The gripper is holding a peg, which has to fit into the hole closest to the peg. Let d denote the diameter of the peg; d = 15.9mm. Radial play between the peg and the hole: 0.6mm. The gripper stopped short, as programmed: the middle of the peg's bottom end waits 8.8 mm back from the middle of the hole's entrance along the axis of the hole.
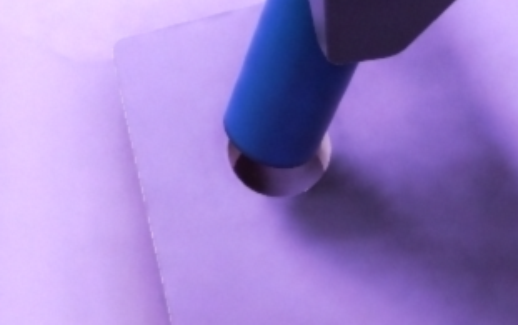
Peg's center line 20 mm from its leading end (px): (310, 36)
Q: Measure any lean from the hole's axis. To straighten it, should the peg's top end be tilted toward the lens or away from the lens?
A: Toward the lens, 20 degrees.
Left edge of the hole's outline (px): (227, 147)
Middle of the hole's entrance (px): (279, 147)
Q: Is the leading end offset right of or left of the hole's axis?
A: Left
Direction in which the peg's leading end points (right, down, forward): [-0.28, 0.78, 0.56]
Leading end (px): (270, 131)
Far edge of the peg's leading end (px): (266, 96)
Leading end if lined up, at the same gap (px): (279, 124)
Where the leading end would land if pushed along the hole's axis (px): (270, 154)
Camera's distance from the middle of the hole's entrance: 13.3 cm
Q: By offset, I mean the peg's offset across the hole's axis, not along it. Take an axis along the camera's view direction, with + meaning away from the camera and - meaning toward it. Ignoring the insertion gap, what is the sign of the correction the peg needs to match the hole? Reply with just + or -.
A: +
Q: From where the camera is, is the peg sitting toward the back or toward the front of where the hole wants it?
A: front
